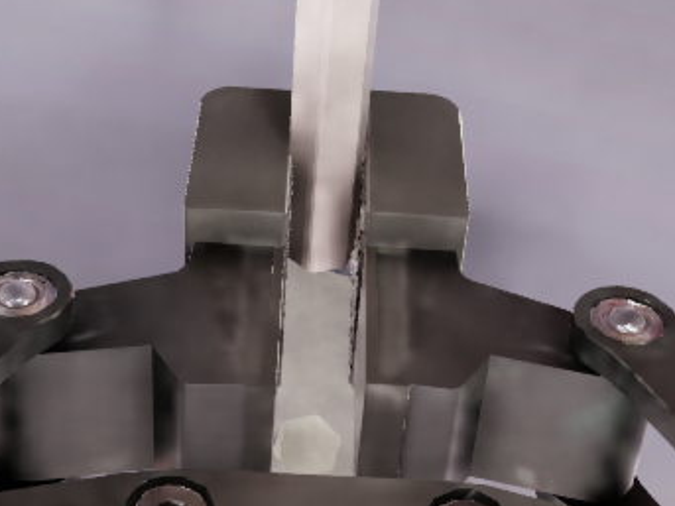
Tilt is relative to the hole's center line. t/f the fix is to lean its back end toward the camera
true
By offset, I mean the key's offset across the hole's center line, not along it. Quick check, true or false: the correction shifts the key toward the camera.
True
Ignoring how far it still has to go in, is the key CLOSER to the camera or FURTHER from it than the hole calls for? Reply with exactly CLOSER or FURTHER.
FURTHER
